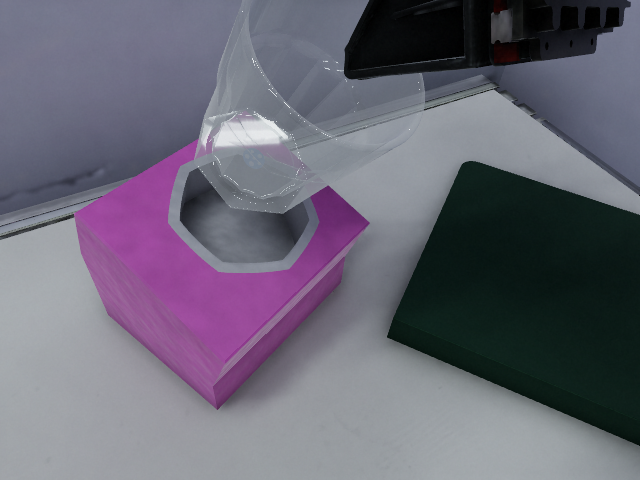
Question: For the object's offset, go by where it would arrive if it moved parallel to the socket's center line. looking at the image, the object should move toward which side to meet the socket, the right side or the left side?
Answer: the right side
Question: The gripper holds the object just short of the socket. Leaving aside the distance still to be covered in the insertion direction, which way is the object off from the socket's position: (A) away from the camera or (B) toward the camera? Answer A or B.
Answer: A
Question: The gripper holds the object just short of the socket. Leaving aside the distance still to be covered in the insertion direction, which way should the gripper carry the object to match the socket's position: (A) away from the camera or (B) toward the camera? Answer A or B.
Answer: B
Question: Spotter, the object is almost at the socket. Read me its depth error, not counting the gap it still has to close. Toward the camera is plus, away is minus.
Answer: -11 mm
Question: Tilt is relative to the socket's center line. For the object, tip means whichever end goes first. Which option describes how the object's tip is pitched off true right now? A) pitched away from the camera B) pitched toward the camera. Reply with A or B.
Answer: A
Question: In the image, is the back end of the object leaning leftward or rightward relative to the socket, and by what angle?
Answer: Rightward, 13°
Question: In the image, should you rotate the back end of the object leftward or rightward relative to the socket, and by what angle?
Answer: Leftward, 13°
